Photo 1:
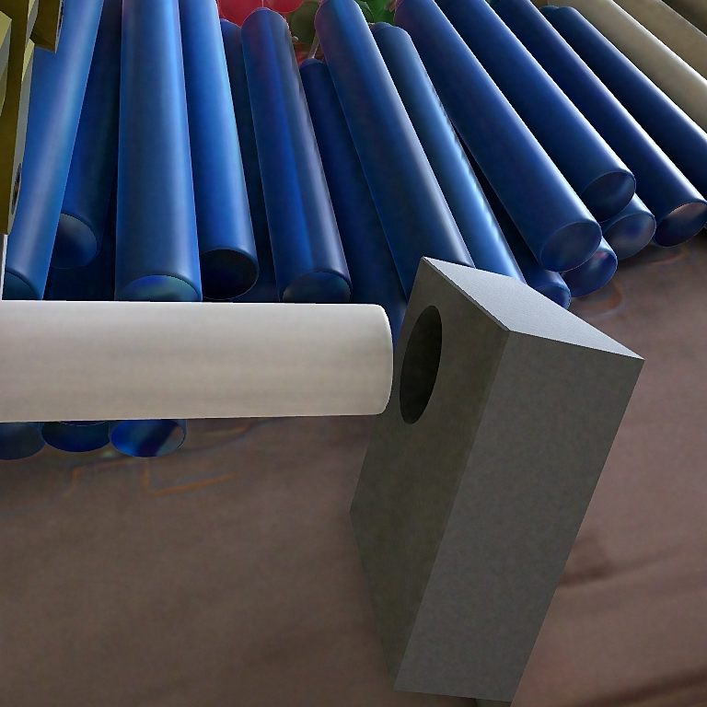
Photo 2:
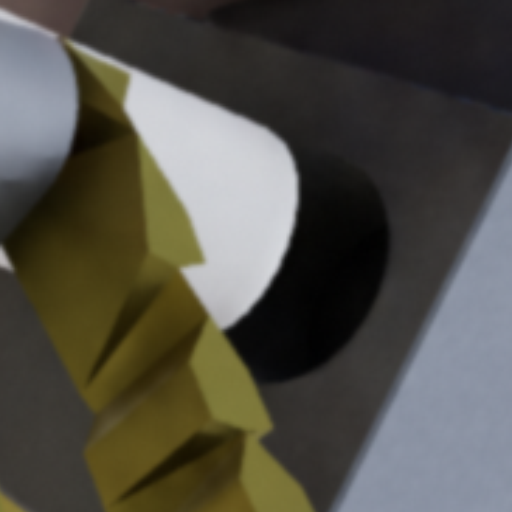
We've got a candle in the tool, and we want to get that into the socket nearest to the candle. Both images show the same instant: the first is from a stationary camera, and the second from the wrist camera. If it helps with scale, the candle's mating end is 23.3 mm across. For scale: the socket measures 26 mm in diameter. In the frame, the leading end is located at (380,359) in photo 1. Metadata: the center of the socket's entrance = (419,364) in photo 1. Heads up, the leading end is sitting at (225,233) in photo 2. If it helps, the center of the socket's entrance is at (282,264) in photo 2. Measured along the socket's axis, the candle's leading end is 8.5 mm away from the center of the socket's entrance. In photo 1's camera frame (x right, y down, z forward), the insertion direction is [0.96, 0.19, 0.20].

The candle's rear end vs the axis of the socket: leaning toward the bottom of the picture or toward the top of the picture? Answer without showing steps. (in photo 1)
down

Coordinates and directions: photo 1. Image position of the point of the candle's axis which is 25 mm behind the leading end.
(262,359)

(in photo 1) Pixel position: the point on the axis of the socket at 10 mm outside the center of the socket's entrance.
(375,355)

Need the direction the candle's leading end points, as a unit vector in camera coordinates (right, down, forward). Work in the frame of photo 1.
[0.98, 0.00, 0.20]

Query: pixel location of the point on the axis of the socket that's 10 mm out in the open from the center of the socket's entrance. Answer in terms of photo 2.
(218,231)

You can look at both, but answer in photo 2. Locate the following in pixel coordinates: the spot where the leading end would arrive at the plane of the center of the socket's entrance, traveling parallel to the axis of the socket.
(279,261)

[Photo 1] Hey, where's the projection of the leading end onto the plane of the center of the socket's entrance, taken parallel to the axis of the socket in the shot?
(418,366)
